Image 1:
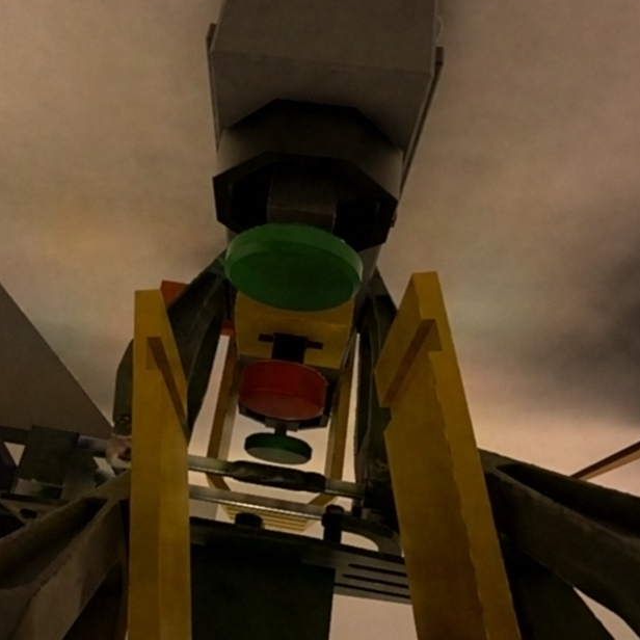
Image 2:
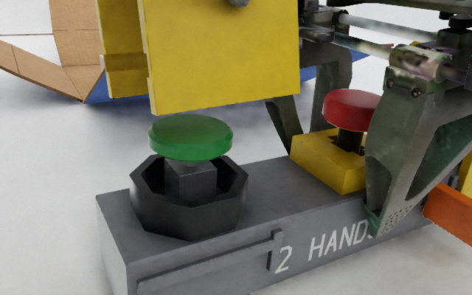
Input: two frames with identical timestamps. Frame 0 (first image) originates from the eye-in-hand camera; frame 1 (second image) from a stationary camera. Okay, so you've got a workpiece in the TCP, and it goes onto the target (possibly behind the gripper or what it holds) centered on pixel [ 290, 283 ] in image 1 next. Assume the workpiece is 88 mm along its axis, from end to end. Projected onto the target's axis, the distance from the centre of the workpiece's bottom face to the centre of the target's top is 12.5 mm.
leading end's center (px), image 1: [282, 335]
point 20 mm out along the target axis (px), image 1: [277, 362]
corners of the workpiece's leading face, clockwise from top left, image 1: [134, 289], [437, 270], [392, 368], [167, 383]
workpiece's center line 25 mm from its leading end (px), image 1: [293, 443]
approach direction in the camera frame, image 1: [0.17, -0.89, 0.43]
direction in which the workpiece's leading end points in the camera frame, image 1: [-0.06, -0.88, 0.46]
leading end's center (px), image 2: [196, 95]
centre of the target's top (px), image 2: [191, 128]
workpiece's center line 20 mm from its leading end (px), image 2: [190, 39]
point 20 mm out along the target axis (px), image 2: [192, 76]
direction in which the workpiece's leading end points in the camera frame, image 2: [0.07, 0.96, 0.26]
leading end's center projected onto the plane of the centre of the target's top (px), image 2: [195, 127]
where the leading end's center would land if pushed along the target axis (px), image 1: [290, 286]
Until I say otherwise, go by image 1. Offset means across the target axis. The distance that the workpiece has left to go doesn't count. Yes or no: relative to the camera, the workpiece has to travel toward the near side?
Yes
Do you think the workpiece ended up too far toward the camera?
No
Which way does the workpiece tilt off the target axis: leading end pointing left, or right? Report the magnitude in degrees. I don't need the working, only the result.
13 degrees left
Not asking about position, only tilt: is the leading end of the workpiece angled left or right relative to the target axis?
left
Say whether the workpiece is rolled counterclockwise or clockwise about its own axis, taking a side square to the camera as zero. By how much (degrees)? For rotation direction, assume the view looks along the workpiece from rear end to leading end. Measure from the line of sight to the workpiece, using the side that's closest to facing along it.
4 degrees clockwise
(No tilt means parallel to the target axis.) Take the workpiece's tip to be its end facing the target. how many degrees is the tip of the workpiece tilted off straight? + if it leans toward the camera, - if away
-2°
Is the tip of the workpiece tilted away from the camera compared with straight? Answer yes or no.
yes
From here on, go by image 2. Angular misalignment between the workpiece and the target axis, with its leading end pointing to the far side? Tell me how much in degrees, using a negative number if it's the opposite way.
-11
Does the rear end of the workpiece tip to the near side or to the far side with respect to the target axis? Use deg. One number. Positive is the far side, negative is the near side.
+11
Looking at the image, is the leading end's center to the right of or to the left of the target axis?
right
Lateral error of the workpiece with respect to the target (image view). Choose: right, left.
Right
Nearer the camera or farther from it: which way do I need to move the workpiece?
Nearer the camera.
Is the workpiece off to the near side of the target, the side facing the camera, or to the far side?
far
